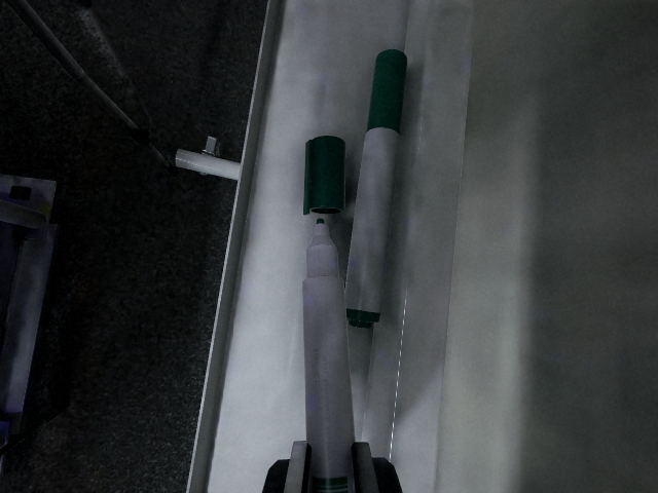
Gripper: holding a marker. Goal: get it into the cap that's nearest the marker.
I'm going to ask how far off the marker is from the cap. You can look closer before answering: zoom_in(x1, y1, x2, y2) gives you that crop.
zoom_in(270, 170, 380, 280)
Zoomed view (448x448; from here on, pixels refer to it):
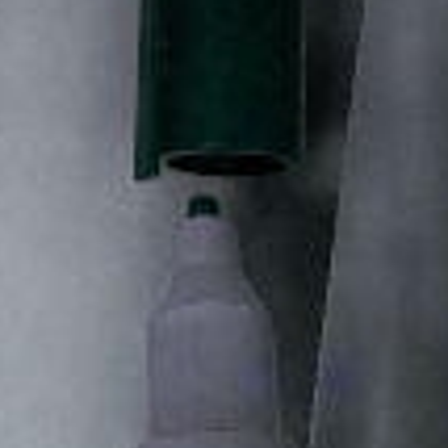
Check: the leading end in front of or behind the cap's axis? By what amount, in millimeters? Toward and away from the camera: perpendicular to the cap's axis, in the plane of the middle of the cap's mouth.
Can't tell exactly from this view: somewhere between 11.0 mm in front and 0.0 mm. I'd look again from closer, or from another side.
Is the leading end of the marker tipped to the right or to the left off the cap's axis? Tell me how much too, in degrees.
4° left
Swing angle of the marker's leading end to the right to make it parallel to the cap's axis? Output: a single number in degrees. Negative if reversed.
4
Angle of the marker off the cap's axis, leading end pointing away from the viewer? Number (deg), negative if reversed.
19
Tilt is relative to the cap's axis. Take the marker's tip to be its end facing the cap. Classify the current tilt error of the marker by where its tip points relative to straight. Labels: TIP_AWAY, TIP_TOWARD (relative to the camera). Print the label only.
TIP_AWAY
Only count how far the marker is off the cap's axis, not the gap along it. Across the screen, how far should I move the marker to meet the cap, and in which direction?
2.7 mm to the right
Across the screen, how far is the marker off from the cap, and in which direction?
2.7 mm to the left
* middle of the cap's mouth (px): (226, 164)
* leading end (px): (202, 197)
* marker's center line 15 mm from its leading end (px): (208, 320)
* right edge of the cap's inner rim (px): (287, 166)
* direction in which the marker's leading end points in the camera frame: [-0.05, -0.91, 0.40]
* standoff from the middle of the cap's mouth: 4.7 mm
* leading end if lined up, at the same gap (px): (225, 204)
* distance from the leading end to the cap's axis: 5.1 mm
